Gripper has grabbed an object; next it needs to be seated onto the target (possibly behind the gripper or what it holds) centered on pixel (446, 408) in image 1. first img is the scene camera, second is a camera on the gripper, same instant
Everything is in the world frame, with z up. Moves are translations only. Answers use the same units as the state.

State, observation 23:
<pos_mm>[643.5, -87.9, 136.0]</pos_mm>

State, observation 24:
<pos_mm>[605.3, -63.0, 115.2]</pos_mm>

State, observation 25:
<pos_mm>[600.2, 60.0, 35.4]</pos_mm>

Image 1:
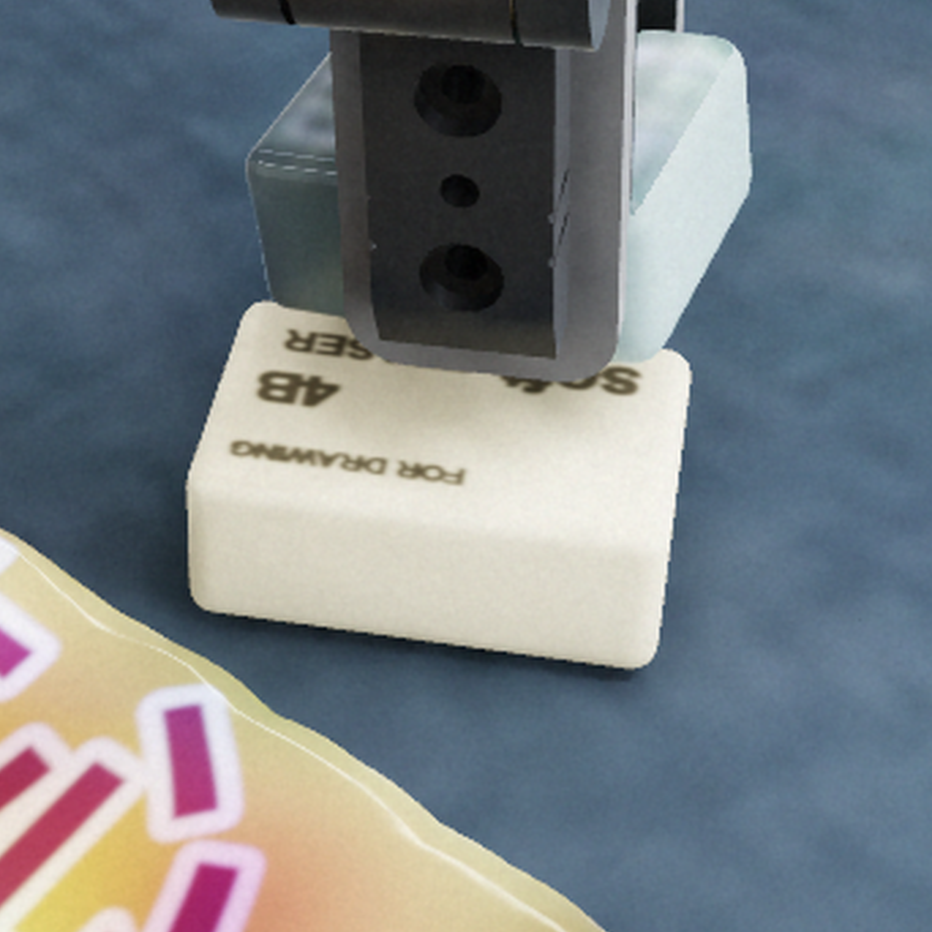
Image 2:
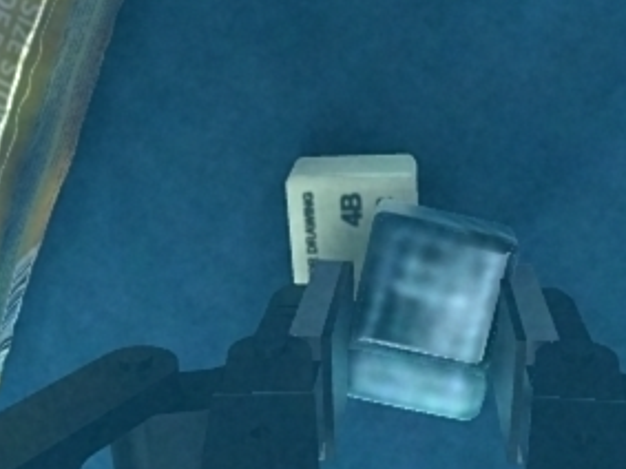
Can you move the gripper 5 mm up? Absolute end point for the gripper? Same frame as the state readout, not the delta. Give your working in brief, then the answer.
Now at [600.2, 60.0, 35.4]
Move by [0.0, 0.0, 5.0]
x: 600.2 + 0.0 = 600.2
y: 60.0 + 0.0 = 60.0
z: 35.4 + 5.0 = 40.4
Answer: [600.2, 60.0, 40.4]
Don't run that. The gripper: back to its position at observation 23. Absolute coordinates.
[643.5, -87.9, 136.0]
